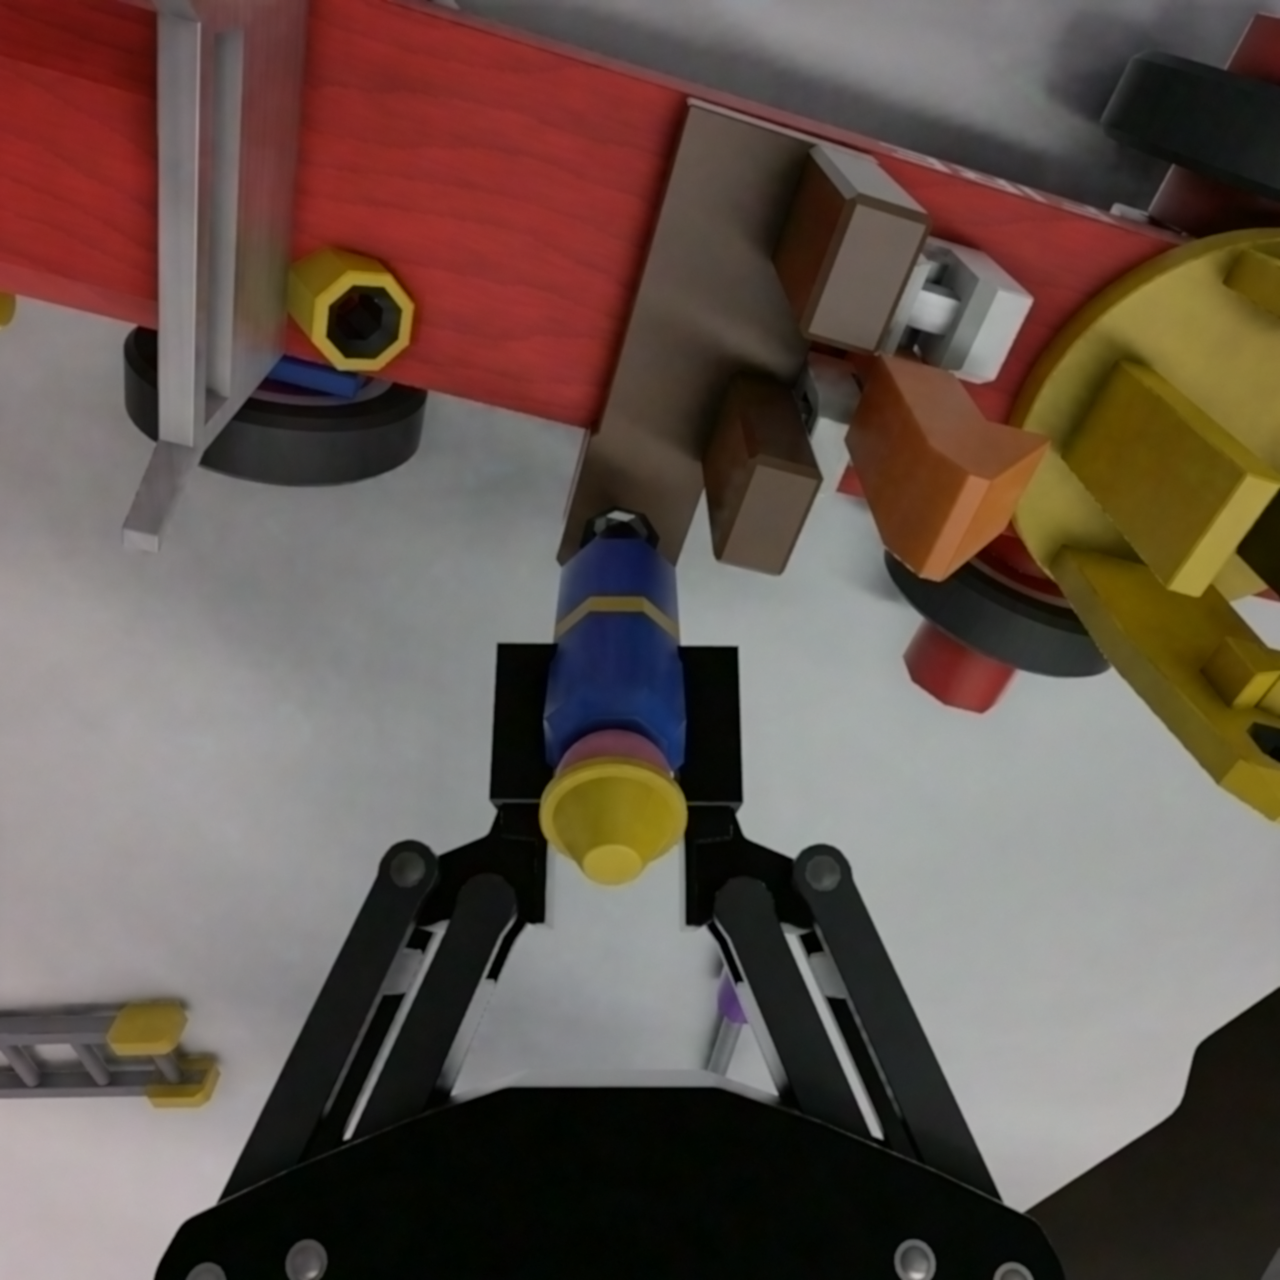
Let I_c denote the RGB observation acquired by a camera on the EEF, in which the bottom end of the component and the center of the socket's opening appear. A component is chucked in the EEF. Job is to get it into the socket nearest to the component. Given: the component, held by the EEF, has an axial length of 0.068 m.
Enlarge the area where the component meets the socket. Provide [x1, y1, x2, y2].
[550, 430, 780, 660]
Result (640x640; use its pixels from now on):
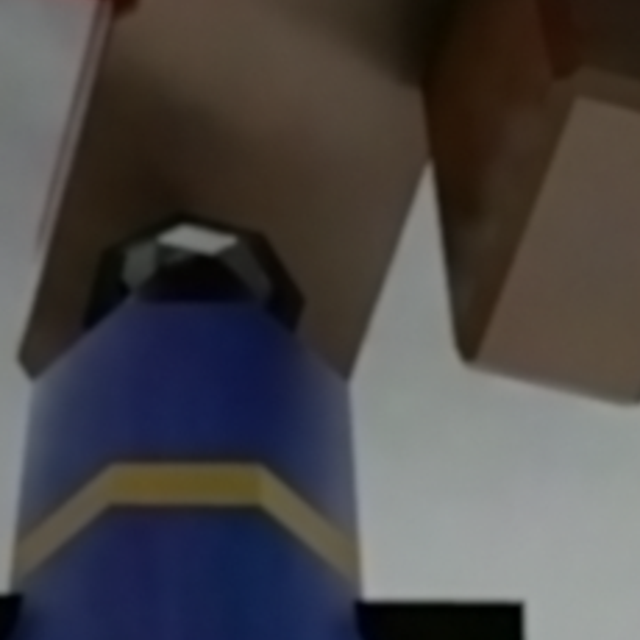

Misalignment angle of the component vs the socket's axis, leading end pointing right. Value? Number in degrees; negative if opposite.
0

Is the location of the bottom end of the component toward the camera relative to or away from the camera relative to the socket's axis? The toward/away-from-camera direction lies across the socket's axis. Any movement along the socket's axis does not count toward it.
Toward

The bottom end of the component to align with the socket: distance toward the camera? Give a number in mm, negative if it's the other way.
-3.2

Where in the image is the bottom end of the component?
(194, 283)

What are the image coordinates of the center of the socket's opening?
(193, 312)

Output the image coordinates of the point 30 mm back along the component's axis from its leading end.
(187, 597)

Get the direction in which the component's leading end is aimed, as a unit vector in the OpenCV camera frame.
[0.00, -0.58, 0.82]

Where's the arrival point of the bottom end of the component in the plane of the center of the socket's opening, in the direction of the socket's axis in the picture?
(195, 262)

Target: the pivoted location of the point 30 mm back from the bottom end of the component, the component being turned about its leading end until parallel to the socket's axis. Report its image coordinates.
(184, 598)
